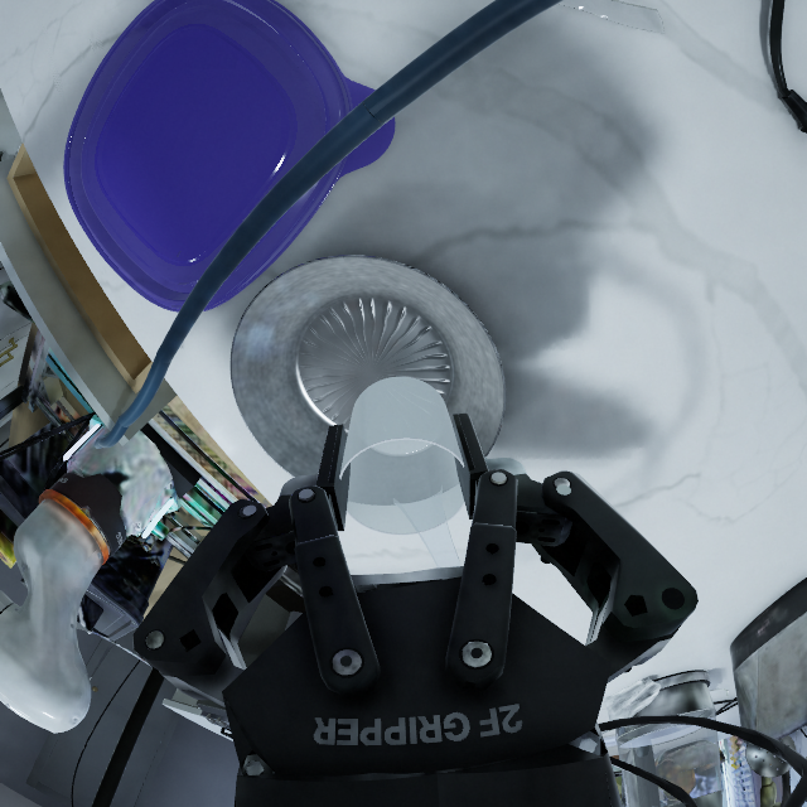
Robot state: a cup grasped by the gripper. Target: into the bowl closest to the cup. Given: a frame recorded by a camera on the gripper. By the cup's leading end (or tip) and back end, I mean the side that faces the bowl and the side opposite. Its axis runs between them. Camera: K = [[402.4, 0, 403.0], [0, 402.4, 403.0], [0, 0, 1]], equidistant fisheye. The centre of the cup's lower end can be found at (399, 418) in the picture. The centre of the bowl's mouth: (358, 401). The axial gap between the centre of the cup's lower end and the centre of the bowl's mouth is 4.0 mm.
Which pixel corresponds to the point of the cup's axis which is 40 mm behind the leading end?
(403, 476)

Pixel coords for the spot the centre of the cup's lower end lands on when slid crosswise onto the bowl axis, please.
(355, 405)

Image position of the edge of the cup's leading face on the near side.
(416, 377)

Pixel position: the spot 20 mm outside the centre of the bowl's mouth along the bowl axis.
(346, 425)

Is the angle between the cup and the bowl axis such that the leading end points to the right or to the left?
Left

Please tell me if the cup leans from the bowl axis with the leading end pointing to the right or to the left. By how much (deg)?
Left, 10 deg

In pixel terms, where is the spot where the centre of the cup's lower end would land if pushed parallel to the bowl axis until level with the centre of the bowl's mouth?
(401, 413)

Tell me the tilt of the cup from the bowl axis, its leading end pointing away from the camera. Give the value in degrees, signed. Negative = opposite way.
4

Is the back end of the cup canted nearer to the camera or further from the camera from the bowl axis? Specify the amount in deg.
Nearer, 4 deg

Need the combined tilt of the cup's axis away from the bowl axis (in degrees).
11 deg
